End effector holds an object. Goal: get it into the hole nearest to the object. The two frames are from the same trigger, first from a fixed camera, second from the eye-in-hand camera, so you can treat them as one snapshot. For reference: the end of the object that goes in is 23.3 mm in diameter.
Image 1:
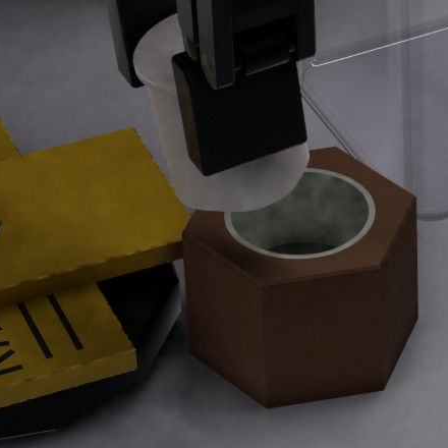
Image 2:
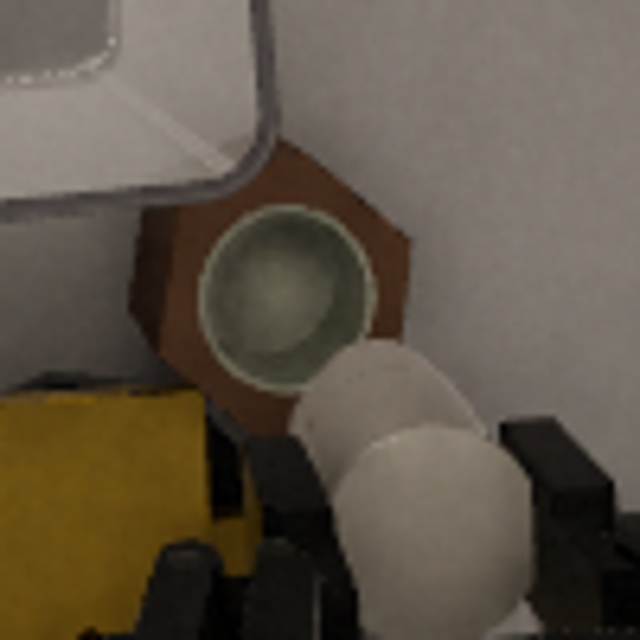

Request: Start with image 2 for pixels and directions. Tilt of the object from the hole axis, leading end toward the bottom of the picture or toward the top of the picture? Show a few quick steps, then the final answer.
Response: Leading end at (378, 428)
20 mm back along its center line: (419, 510)
If it were straight, that would be at (432, 484)
The difference has a component of 25.3 px toward the bottom of the picture
At about 8.94 px/mm, that's 25.3 / 8.94 = 2.8 mm
Its tail end leans asin(2.8 / 20) = 8° that way, so its leading end points toward the top of the picture
Answer: Up
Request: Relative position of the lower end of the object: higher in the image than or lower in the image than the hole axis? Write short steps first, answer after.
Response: Leading end at (378, 428), hole at (287, 298)
Gap along the axis ≈ 17.3 mm
Pushed straight in, it lands at (339, 387)
Its miss has a component of 91.0 px toward the bottom of the picture
Scale that way ≈ 7.24 px/mm
Offset = 91.0 / 7.24 = 12.6 mm
Answer: Lower
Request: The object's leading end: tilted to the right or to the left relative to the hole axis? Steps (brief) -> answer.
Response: Leading end at (378, 428)
20 mm back along its center line: (419, 510)
If it were straight, that would be at (432, 484)
The difference has a component of 12.6 px to the left
At about 8.1 px/mm, that's 12.6 / 8.1 = 1.6 mm
Its tail end leans asin(1.6 / 20) = 5° that way, so its leading end points to the right
Answer: Right
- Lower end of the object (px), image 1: (241, 172)
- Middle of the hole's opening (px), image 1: (299, 212)
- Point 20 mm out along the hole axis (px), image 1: (296, 118)
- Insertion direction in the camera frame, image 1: [0.02, 0.83, 0.56]
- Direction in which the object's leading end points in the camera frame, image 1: [0.18, 0.83, 0.53]
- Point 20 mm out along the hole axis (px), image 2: (327, 336)
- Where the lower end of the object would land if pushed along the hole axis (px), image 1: (246, 254)
